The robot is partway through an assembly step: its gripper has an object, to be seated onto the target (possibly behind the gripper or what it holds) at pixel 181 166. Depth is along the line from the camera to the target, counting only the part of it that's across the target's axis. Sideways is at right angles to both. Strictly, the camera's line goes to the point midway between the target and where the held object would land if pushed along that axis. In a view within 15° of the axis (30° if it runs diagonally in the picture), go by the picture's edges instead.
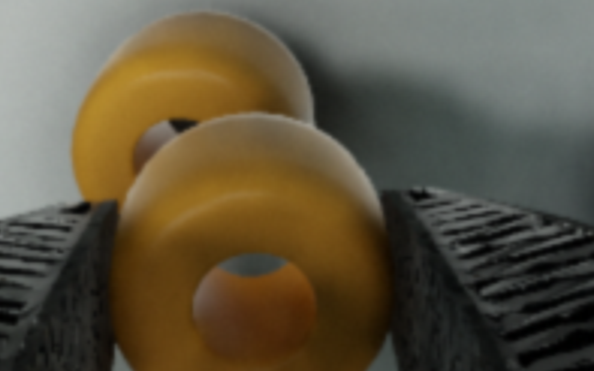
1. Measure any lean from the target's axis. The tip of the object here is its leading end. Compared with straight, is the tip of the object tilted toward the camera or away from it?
The tip is tilted 5° away from the camera.
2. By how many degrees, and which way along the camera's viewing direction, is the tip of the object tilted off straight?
5° away from the camera
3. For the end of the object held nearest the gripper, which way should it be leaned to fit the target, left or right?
left
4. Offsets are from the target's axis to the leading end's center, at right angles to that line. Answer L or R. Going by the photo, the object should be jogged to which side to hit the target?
L
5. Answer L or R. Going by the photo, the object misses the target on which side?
R
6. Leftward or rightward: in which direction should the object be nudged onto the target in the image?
Leftward
